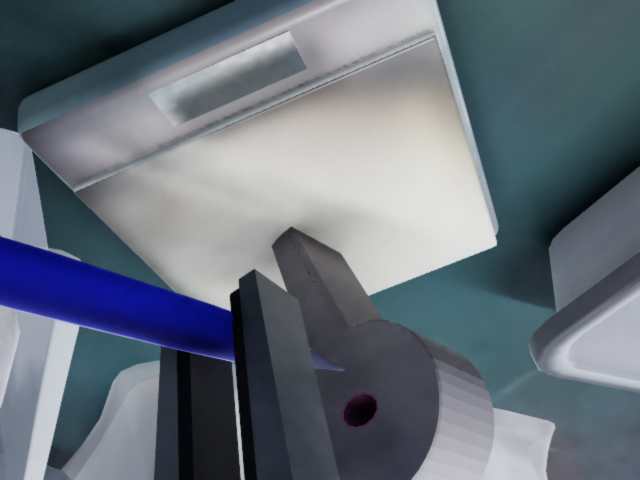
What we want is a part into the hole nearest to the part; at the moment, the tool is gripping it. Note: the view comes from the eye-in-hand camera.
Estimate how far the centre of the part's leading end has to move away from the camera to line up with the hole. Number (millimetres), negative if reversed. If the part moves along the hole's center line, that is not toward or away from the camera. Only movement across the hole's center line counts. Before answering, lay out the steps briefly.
Leading end at [343, 369], hole at [360, 410]
Gap along the axis ≈ 12.2 mm
Pushed straight in, it lands at [374, 381]
Its miss has a component of 4.7 px nearer to the camera
Scale that way ≈ 3.11 px/mm
Offset = 4.7 / 3.11 = 1.5 mm
So: 1.5
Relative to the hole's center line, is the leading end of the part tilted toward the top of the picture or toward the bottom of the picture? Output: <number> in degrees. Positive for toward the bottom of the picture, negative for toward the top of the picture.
-3
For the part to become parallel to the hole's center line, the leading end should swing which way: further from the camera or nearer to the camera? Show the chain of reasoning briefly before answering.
Leading end at [343, 369]
50 mm back along its center line: [205, 330]
If it were straight, that would be at [181, 308]
The difference has a component of 26.3 px nearer to the camera
At about 3.12 px/mm, that's 26.3 / 3.12 = 8.4 mm
Its back end leans asin(8.4 / 50) = 10° that way, so its leading end points further from the camera
So: nearer
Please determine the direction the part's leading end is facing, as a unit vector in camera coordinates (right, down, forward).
[0.54, 0.28, 0.79]
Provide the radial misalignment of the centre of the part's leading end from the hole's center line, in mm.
8.0
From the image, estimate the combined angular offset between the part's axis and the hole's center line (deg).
10
